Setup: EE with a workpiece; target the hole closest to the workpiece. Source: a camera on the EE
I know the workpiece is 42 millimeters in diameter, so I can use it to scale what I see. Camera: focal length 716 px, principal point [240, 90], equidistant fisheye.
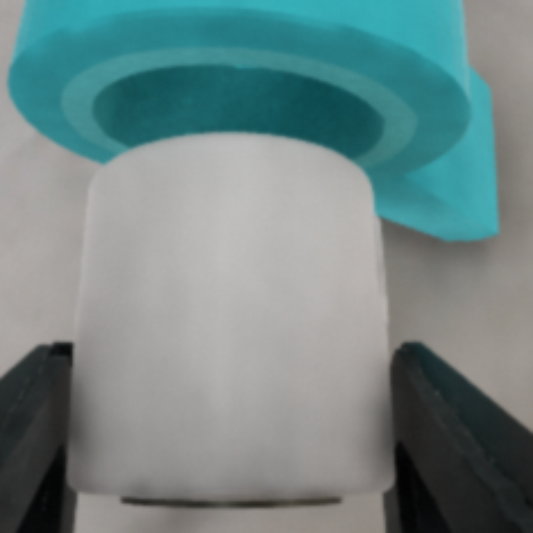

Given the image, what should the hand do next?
Swing the workpiece's tail end 4° left and 8° away from the camera, pivoting on its leading end. Shift the workpiece 2.5 mm away from the camera. Then slide it straight in.
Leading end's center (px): [230, 196]
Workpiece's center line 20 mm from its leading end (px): [230, 329]
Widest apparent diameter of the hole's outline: 293 px
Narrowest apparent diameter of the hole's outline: 107 px
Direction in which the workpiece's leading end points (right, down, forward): [0.00, -0.85, 0.53]
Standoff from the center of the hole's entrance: 11.6 mm
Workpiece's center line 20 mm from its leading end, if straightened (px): [220, 331]
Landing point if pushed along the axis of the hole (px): [236, 123]
